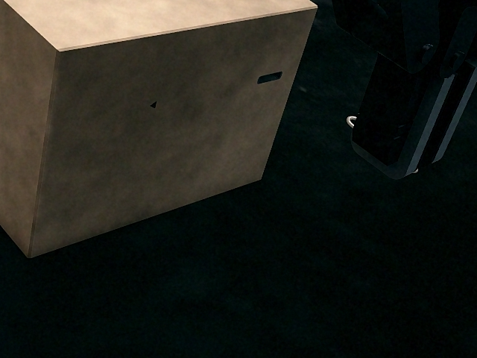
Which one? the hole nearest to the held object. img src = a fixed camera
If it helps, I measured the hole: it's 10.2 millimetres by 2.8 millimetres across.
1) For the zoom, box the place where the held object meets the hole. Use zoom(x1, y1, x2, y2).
zoom(240, 0, 390, 150)
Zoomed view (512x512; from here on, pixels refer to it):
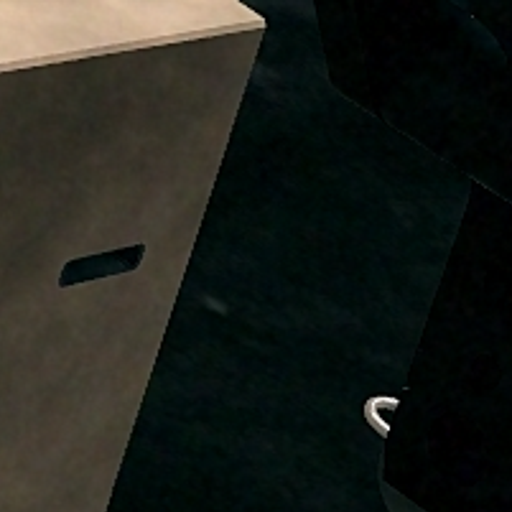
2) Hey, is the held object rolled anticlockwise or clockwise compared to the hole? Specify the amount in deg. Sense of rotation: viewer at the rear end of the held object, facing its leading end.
clockwise, 9 degrees
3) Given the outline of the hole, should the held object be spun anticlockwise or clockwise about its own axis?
anticlockwise
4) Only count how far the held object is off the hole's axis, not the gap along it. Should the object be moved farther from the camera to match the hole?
No
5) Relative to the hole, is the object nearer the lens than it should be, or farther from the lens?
Farther
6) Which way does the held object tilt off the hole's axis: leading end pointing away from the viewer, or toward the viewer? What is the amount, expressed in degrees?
toward, 2 degrees
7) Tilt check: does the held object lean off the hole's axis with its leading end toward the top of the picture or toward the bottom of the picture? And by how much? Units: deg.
up, 3 degrees
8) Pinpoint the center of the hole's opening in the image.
(102, 265)
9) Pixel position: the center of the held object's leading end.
(373, 399)
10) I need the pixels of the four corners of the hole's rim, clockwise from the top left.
(69, 261), (141, 245), (134, 268), (62, 285)
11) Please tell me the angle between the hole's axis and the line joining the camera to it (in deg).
57 degrees
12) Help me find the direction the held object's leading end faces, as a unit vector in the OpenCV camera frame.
[-0.63, -0.62, 0.47]
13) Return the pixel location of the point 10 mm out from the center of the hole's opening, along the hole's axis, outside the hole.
(169, 317)
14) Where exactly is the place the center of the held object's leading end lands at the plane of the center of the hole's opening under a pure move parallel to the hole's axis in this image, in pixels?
(146, 227)
